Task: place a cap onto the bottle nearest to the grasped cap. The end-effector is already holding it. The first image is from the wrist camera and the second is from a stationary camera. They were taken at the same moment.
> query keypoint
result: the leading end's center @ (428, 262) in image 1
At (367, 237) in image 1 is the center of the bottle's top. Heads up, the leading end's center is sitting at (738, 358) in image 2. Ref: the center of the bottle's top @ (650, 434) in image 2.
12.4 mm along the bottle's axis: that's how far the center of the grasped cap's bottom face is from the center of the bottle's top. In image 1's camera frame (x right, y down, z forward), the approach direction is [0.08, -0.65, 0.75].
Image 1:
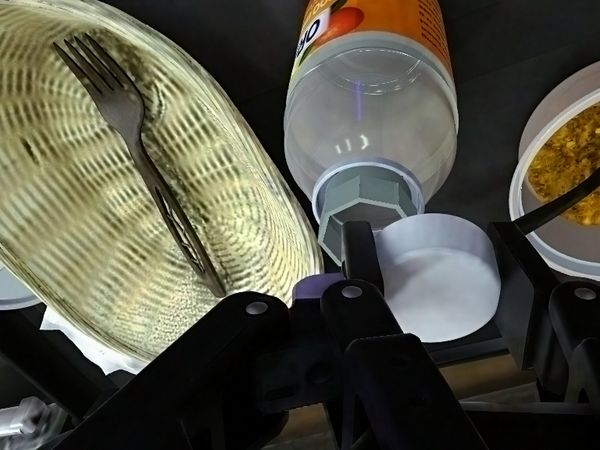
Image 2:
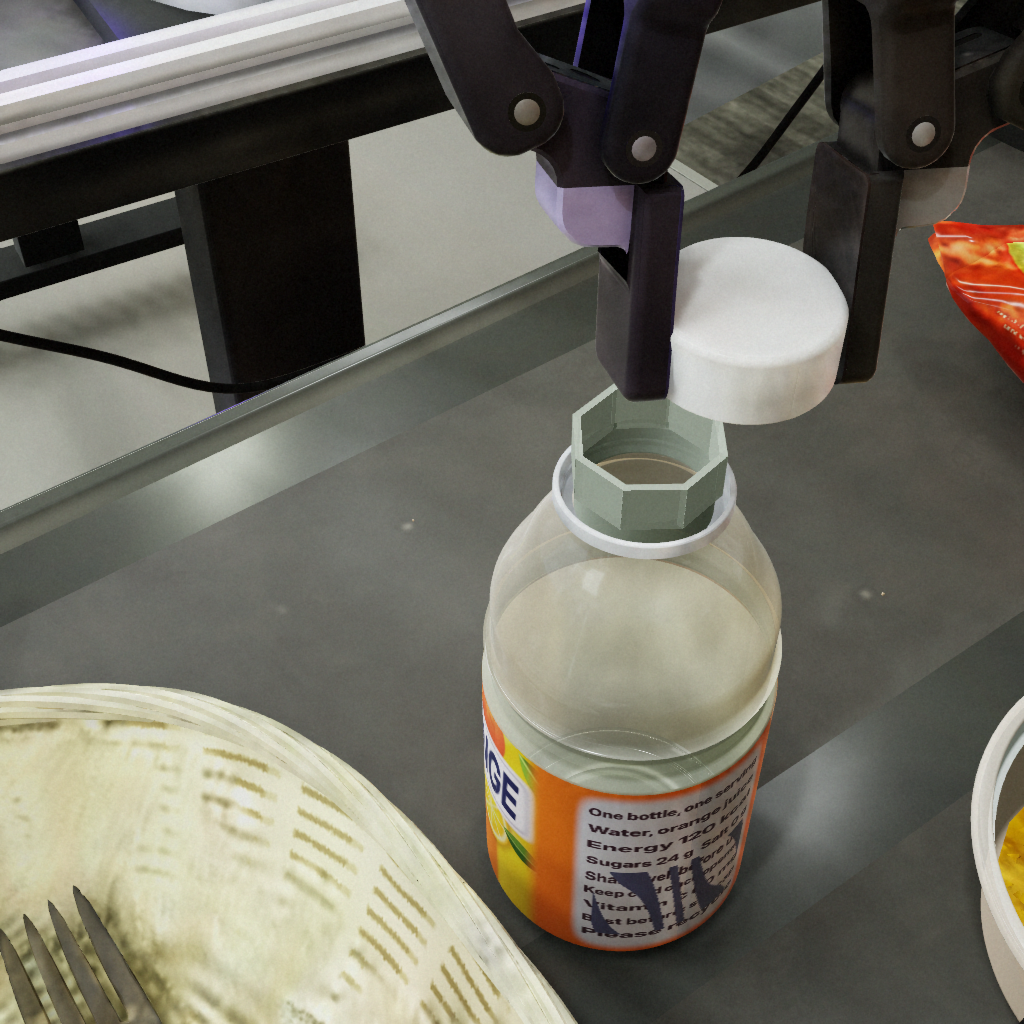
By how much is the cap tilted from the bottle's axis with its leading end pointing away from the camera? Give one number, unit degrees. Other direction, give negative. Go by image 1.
0
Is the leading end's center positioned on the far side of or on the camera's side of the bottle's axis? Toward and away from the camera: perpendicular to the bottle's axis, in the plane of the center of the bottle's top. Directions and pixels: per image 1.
camera's side
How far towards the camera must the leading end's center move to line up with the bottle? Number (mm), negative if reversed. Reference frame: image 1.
-1
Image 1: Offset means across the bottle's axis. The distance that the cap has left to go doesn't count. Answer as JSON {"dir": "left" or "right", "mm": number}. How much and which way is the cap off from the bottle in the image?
{"dir": "right", "mm": 16}
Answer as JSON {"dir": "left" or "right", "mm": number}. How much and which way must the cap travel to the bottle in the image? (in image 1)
{"dir": "left", "mm": 16}
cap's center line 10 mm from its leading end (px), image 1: (431, 289)
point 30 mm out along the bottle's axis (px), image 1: (367, 318)
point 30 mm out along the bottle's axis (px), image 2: (664, 302)
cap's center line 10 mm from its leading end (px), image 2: (745, 313)
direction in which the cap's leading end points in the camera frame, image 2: [-0.02, 0.68, 0.74]
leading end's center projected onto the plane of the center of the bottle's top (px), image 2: (729, 409)
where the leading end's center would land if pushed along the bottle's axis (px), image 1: (425, 231)
